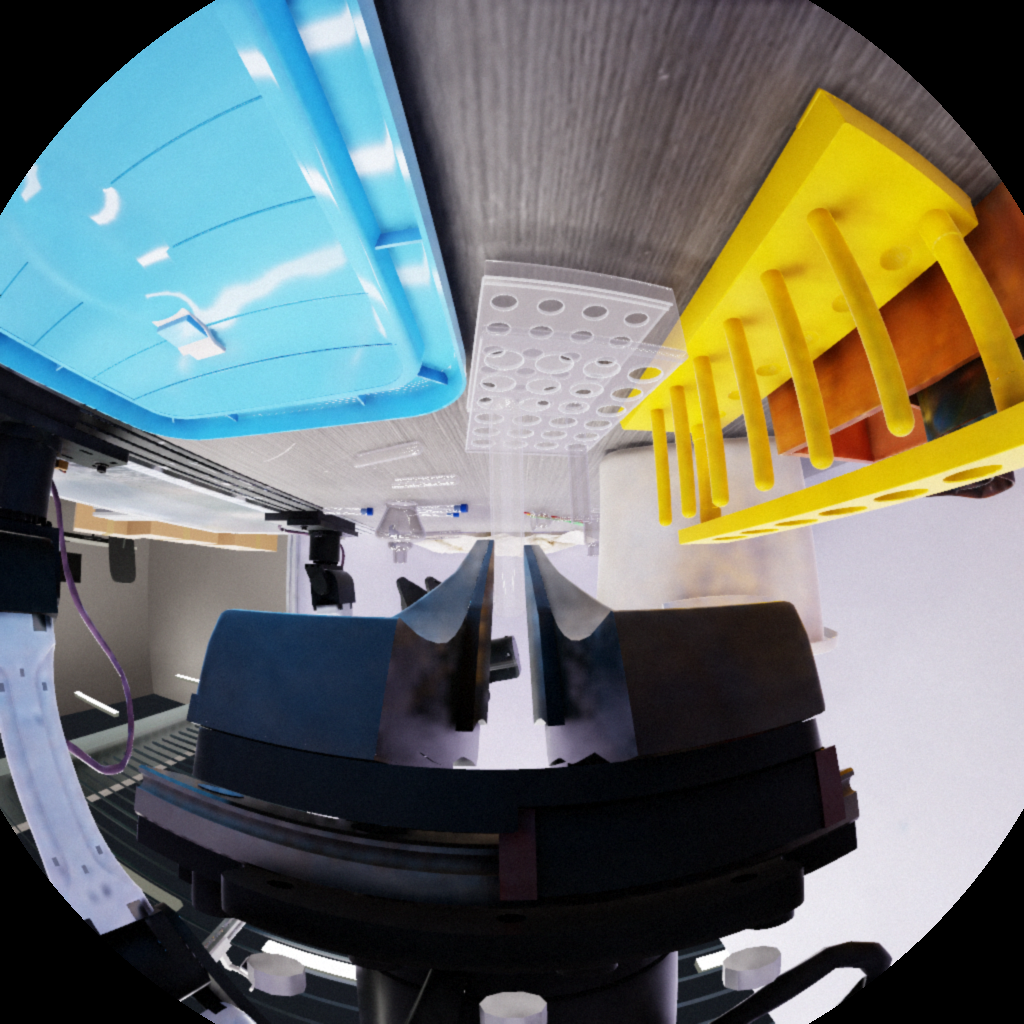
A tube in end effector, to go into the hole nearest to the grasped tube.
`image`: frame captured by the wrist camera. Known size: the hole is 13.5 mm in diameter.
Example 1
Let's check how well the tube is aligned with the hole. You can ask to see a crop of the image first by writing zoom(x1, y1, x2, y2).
zoom(380, 340, 580, 540)
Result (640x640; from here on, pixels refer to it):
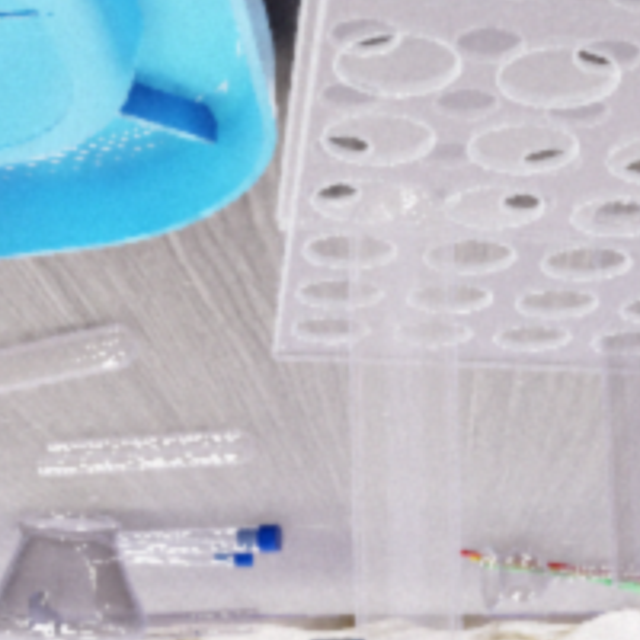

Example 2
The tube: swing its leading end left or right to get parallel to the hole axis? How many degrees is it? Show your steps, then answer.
Leading end at [400, 181]
30 mm back along its center line: [405, 451]
If it were straight, that would be at [401, 443]
The difference has a component of 4.0 px right
At about 9.37 px/mm, that's 4.0 / 9.37 = 0.4 mm
Its tail end leans asin(0.4 / 30) = 1° that way, so its leading end points left
Answer: 1 degree right

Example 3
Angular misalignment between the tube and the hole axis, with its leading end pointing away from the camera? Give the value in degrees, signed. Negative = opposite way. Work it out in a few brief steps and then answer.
If it were straight, the tube would be seen about 65° from end-on
It's seen about 79° from end-on
Its tail end leans 79 - 65 = 14° away from the camera, so its leading end points toward the camera
Answer: -14

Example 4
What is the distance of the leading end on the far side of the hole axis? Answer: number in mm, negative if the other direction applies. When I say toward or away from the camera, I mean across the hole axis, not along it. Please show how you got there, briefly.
Leading end at [400, 181], hole at [397, 67]
Gap along the axis ≈ 13.7 mm
Pushed straight in, it lands at [399, 74]
Its miss has a component of 7.3 px away from the camera
Scale that way ≈ 4.34 px/mm
Offset = 7.3 / 4.34 = 1.7 mm
Answer: 1.7

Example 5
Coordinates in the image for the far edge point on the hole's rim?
[397, 96]

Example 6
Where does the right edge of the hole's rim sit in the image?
[458, 67]

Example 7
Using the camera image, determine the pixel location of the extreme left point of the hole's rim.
[336, 67]

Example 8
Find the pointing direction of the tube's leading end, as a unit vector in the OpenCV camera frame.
[-0.02, -0.99, -0.10]

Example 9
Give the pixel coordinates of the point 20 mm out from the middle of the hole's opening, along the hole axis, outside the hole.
[398, 226]

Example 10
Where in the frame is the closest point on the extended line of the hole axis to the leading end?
[398, 174]
